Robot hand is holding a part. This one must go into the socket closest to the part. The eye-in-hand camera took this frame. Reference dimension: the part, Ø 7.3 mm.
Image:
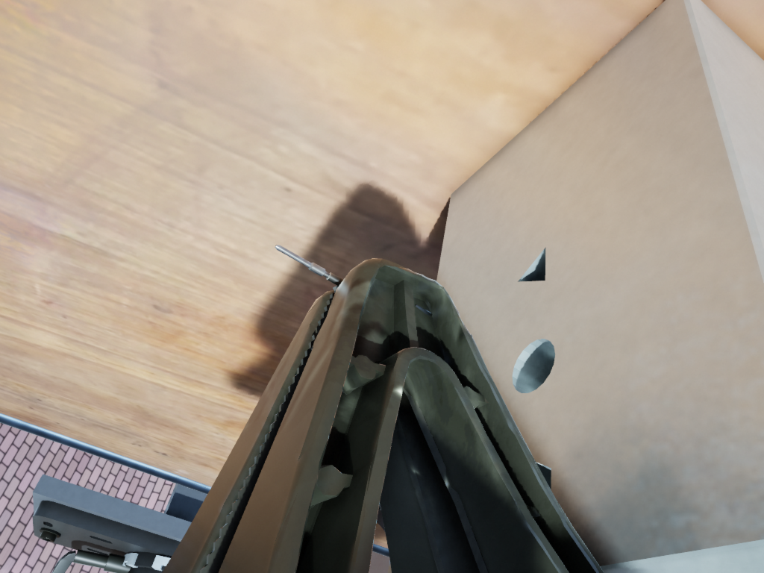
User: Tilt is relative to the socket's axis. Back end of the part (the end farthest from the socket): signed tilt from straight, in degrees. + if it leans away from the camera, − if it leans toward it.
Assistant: -6°

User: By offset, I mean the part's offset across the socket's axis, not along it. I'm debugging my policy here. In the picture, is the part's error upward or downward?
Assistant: Downward

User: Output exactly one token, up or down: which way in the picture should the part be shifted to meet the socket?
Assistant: up

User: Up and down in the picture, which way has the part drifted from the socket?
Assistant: Down

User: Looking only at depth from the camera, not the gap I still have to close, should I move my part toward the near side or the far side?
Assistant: Toward the far side.

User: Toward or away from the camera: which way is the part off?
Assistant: Toward the camera

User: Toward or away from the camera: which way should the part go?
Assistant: Away from the camera
